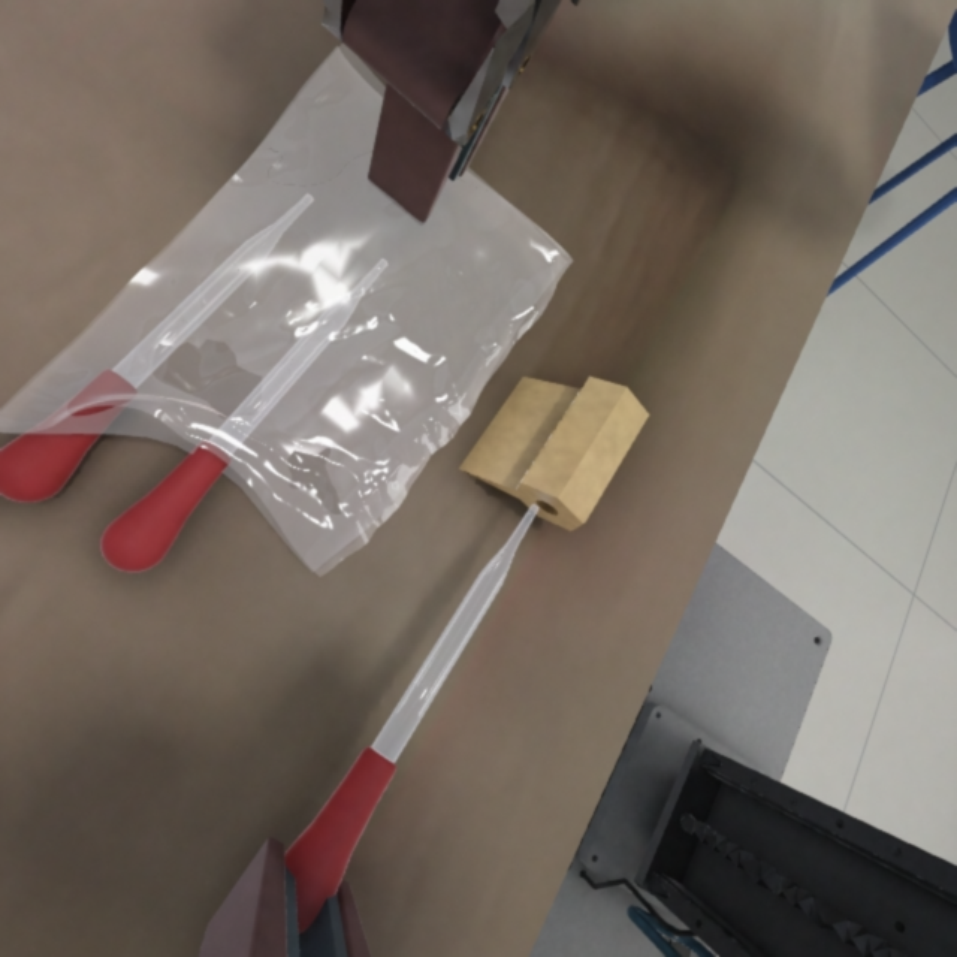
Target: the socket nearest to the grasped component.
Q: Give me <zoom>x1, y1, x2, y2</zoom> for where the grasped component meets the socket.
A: <zoom>440, 450, 590, 600</zoom>
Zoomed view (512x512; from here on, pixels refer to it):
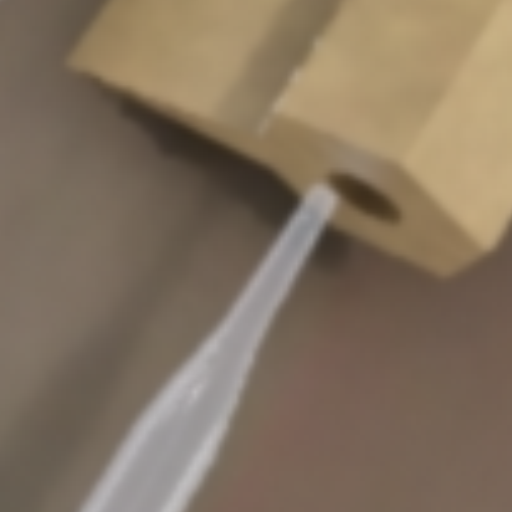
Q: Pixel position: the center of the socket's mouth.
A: (364, 197)
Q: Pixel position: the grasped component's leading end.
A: (324, 194)
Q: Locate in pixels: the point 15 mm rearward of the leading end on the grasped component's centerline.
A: (240, 331)
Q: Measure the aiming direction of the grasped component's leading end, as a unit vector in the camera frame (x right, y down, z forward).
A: [0.52, -0.75, 0.40]
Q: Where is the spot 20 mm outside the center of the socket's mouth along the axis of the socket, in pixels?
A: (245, 390)
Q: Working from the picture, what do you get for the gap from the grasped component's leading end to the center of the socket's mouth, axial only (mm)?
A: 1.0
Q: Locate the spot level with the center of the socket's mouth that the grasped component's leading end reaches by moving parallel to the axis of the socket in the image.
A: (330, 185)
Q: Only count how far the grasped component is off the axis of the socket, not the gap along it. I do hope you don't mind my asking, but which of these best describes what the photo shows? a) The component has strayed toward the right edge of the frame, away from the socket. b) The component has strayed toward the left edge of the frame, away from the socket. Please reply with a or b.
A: b
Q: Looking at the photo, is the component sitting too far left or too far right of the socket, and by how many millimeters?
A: Too far left, 3.1 mm
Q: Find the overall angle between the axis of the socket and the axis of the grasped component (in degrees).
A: 7
